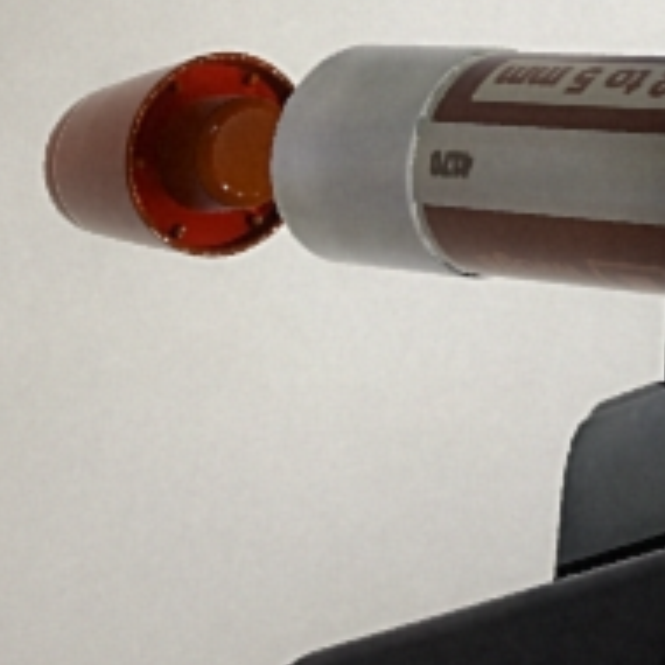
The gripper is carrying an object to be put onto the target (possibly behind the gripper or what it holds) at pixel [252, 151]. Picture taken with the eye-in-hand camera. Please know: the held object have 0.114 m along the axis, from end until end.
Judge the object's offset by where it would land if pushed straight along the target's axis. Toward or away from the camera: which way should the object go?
Away from the camera
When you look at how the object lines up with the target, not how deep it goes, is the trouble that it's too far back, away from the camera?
No
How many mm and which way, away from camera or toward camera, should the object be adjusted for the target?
3 mm away from the camera.
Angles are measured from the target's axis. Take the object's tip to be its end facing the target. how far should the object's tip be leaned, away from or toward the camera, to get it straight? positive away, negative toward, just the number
+9°
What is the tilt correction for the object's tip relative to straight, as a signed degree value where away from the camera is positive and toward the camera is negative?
+9°
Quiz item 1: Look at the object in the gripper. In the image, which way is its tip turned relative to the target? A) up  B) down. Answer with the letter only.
A
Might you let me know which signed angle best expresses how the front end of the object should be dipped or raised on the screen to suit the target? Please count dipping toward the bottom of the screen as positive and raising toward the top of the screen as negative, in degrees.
+5°
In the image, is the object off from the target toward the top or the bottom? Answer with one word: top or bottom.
bottom
